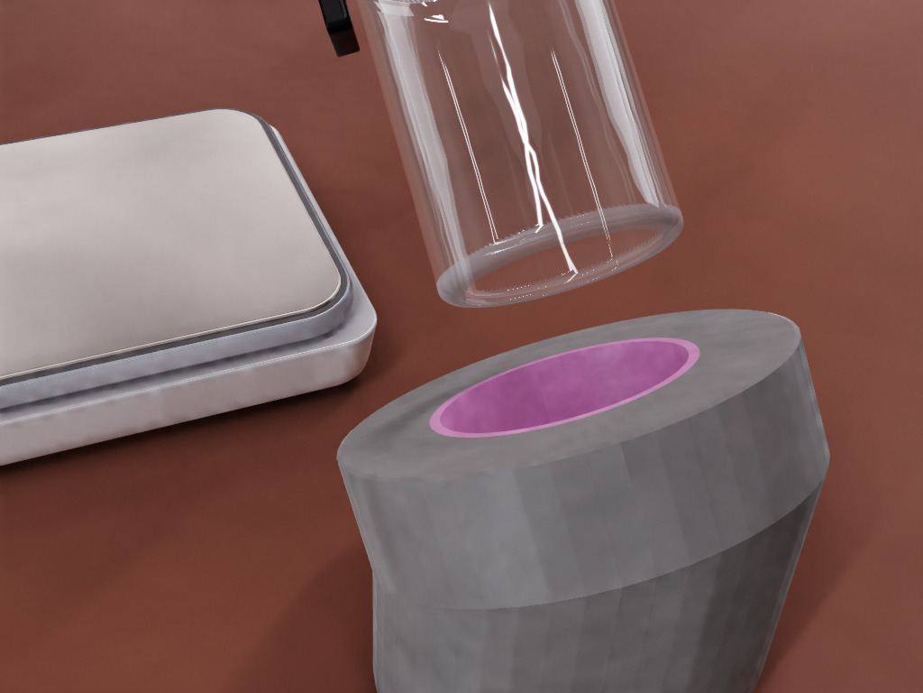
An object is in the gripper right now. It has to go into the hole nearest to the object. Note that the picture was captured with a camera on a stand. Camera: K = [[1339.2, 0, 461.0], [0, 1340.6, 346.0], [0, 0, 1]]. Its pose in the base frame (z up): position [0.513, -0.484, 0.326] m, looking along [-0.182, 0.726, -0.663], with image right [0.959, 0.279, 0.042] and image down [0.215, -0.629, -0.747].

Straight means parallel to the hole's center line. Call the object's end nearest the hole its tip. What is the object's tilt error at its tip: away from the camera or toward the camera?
The tip is off by 21° toward the camera.
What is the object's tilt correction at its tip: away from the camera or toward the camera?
The tip needs 21° away from the camera.
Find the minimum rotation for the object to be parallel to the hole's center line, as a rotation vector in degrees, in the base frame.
[19, 9, 6]
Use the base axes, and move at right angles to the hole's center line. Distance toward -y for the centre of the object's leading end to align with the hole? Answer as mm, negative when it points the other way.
4.3
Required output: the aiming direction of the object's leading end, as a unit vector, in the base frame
[0.49, -0.65, -0.58]
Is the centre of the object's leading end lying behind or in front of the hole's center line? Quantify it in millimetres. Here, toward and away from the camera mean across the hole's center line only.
behind, 1.3 mm
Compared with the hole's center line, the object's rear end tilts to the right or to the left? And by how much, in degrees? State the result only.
left, 1 deg
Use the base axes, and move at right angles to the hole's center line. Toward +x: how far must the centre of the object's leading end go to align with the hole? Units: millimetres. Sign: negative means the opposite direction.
-7.0
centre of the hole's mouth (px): (562, 384)
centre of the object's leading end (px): (563, 268)
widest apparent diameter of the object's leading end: 252 px
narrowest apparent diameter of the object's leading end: 53 px
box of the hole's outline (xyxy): [440, 341, 688, 432]
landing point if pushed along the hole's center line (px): (592, 375)
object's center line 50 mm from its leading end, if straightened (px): (511, 80)
